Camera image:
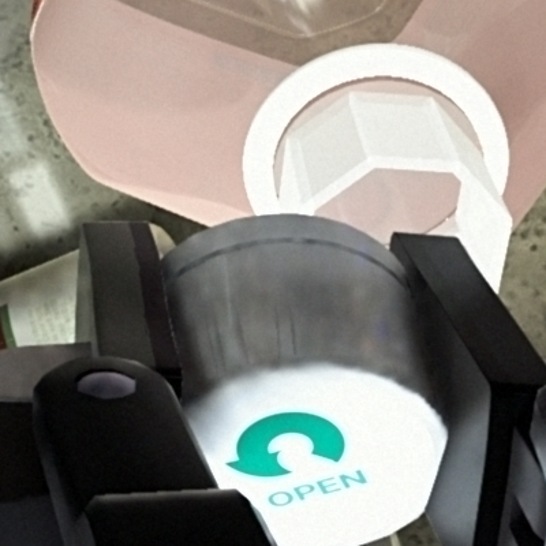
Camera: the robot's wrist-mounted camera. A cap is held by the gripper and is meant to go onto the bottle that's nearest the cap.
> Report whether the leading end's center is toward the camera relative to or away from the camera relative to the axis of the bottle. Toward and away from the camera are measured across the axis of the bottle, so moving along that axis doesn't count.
Away
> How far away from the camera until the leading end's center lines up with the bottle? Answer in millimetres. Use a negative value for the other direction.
-0.8
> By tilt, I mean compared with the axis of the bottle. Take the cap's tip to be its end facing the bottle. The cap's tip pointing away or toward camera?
toward
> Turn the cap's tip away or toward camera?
away
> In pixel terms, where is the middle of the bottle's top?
[400, 251]
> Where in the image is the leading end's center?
[272, 317]
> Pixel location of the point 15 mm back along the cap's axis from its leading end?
[289, 422]
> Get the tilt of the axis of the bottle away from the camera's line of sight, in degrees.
32°
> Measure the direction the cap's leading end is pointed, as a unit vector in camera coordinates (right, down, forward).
[0.03, -0.59, 0.81]
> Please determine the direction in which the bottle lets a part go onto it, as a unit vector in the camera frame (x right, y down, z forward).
[0.07, -0.40, 0.91]
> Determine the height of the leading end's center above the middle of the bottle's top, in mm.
6.6 mm
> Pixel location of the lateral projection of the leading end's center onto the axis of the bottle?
[410, 282]
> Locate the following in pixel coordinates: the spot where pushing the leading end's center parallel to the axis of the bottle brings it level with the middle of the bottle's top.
[267, 286]
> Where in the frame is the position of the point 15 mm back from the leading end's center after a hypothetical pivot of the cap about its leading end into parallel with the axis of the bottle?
[286, 399]
